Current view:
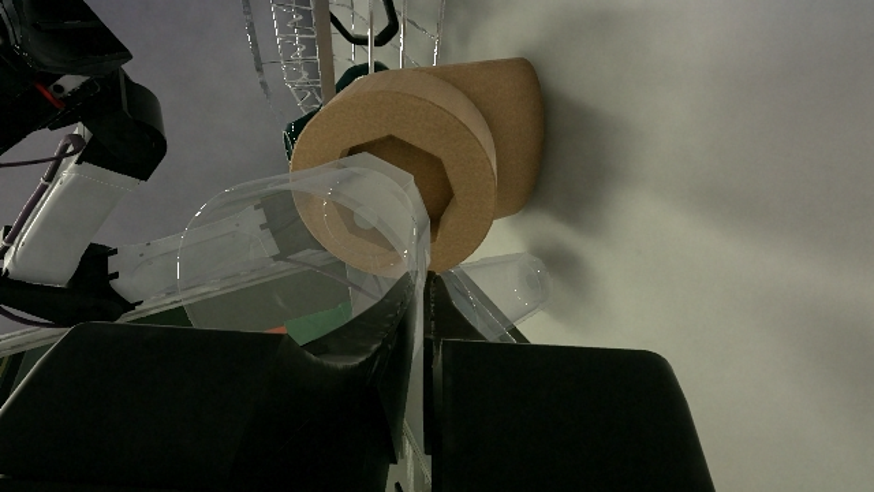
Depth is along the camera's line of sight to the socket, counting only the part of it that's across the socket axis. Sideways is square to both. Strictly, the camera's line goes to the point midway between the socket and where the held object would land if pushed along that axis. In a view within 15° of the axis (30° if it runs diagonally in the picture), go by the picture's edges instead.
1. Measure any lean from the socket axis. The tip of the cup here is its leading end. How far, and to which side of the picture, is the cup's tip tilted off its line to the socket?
5° to the right

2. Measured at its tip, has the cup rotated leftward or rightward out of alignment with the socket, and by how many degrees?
Rightward, 5°

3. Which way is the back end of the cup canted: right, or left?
It's canted left.

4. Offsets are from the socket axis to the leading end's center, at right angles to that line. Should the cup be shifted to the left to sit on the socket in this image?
No

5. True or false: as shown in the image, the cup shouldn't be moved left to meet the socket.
True

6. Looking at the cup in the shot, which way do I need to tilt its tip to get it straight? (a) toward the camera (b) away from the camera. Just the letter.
a

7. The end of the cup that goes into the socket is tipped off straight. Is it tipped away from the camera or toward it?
away

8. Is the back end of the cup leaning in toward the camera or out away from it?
toward
